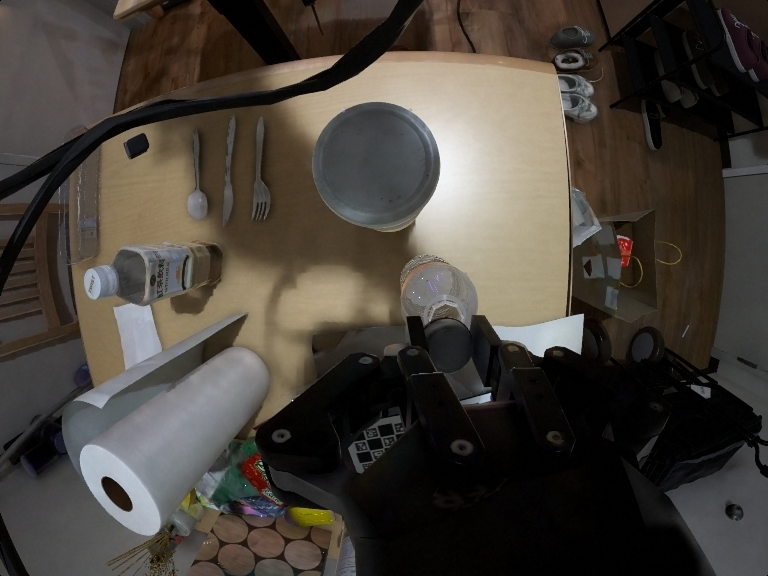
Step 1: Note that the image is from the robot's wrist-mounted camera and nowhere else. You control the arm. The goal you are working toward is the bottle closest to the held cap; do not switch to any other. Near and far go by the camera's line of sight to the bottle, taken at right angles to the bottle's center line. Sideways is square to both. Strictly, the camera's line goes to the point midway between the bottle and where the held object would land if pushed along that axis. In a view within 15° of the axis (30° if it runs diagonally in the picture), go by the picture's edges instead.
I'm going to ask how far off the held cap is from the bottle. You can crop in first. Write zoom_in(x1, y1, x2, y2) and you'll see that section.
zoom_in(400, 290, 500, 390)
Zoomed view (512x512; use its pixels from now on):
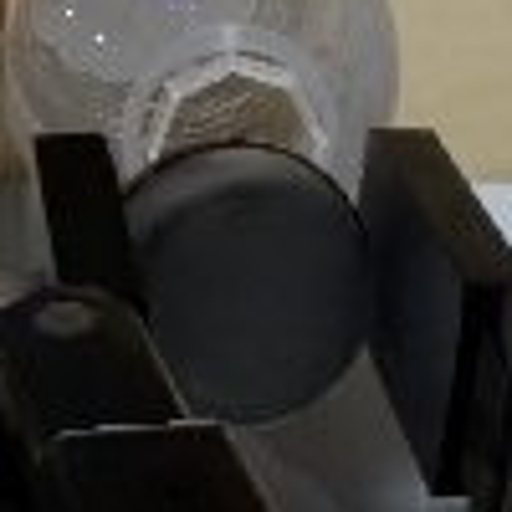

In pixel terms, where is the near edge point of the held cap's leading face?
[168, 150]

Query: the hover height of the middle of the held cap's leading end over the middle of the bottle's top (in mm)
56.3

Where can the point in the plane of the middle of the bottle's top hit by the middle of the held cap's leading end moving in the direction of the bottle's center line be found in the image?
[176, 144]

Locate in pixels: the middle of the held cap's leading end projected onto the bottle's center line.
[308, 286]

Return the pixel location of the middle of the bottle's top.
[238, 150]

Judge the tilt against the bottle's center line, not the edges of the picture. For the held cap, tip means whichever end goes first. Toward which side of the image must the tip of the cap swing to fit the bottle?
Right

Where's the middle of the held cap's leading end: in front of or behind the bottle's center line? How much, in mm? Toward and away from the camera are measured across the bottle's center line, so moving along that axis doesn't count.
4.4 mm in front

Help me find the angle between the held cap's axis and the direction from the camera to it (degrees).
17

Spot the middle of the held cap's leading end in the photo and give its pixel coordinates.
[228, 279]

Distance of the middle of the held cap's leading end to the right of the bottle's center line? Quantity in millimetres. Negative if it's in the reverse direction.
-7.3

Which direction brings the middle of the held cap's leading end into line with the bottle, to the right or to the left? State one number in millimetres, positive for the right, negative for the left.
7.3

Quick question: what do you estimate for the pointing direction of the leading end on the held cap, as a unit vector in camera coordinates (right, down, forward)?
[0.00, -0.06, 1.00]

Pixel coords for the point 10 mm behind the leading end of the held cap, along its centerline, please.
[246, 302]

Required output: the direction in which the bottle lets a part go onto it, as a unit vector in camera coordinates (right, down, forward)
[0.05, -0.16, 0.99]
